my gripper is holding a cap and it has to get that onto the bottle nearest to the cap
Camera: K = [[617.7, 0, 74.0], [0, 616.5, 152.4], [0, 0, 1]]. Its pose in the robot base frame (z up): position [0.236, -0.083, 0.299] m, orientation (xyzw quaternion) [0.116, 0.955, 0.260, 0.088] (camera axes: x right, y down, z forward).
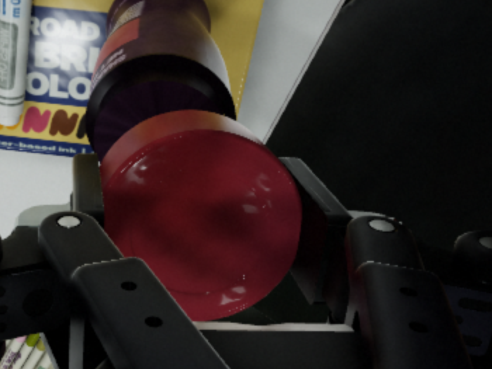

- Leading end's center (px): [185, 200]
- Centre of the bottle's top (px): [159, 141]
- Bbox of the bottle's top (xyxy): [93, 81, 227, 195]
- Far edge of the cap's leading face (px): [191, 283]
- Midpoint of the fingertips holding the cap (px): [181, 184]
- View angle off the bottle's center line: 30.1 degrees
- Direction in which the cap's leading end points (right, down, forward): [0.01, -0.29, 0.96]
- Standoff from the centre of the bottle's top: 34.9 mm
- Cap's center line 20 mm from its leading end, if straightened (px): [188, 249]
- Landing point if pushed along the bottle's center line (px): [180, 135]
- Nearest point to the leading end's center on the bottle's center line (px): [160, 206]

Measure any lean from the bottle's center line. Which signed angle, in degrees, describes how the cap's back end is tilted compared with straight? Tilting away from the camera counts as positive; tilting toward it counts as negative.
-13.7°

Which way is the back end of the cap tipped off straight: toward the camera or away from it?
The back end is tipped toward the camera.

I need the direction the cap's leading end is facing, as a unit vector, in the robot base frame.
[0.16, 0.21, -0.96]

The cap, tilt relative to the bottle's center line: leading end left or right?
Left

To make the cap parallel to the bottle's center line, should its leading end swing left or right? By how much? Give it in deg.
Right, 7.1 degrees

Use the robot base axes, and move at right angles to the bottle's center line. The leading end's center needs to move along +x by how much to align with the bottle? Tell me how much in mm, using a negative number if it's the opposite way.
6.6

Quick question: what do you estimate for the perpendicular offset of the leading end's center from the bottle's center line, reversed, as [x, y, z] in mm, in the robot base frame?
[6.6, 0.7, 0.0]

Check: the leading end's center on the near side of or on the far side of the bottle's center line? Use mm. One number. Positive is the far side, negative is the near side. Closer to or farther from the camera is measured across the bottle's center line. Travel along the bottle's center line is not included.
-1.7

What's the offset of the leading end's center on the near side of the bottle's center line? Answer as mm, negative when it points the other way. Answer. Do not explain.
1.7

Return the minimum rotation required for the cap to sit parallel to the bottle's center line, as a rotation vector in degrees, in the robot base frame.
[-12, 9, 0]
